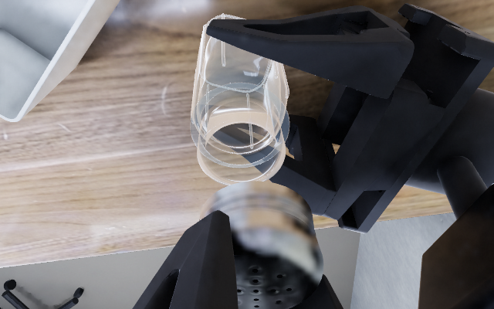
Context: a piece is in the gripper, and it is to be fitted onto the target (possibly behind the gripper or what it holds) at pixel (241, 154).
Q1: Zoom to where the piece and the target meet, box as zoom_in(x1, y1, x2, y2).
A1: zoom_in(50, 9, 350, 309)
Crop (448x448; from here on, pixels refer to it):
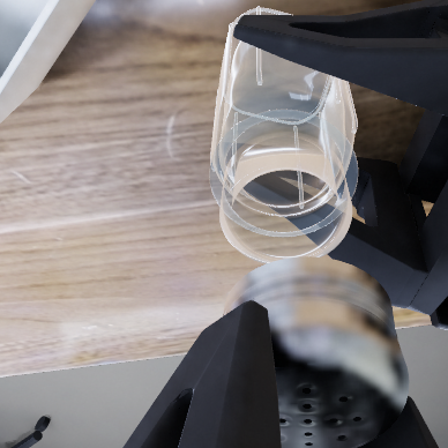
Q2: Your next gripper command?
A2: Tilt the piece's rear end 4° right, pivoting on its leading end. Move the piece 3.0 mm left and 8.7 mm closer to the camera. Then guide it straight on.
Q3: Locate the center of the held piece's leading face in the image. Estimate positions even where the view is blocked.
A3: (307, 318)
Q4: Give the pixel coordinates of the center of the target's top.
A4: (286, 217)
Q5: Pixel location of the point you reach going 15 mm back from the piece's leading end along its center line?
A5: (308, 386)
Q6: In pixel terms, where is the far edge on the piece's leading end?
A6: (310, 369)
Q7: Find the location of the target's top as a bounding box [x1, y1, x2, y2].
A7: [219, 160, 352, 265]
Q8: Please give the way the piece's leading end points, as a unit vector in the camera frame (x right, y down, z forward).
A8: [0.02, -0.60, 0.80]
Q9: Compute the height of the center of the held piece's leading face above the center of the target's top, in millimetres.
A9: 22.3
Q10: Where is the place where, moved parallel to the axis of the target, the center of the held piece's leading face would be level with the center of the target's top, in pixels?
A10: (301, 245)
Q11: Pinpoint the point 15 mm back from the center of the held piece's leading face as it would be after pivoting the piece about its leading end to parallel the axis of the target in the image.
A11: (313, 386)
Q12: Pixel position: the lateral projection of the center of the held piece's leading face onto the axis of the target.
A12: (290, 289)
